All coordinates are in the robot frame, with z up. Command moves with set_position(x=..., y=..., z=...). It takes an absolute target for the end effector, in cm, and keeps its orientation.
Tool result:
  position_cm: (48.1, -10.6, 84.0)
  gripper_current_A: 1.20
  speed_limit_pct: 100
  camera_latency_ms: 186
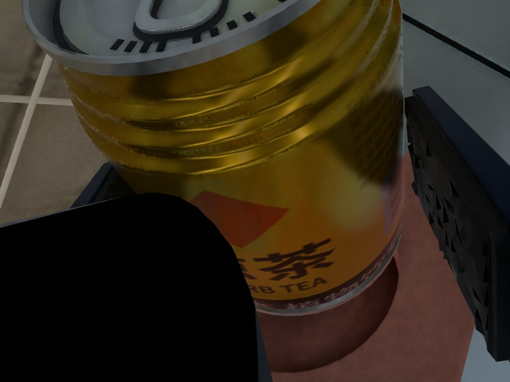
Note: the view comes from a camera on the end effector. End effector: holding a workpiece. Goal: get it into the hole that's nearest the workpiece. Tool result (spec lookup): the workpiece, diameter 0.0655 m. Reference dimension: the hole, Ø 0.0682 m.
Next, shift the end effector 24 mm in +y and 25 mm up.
set_position(x=48.1, y=-8.2, z=86.5)

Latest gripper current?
1.20 A
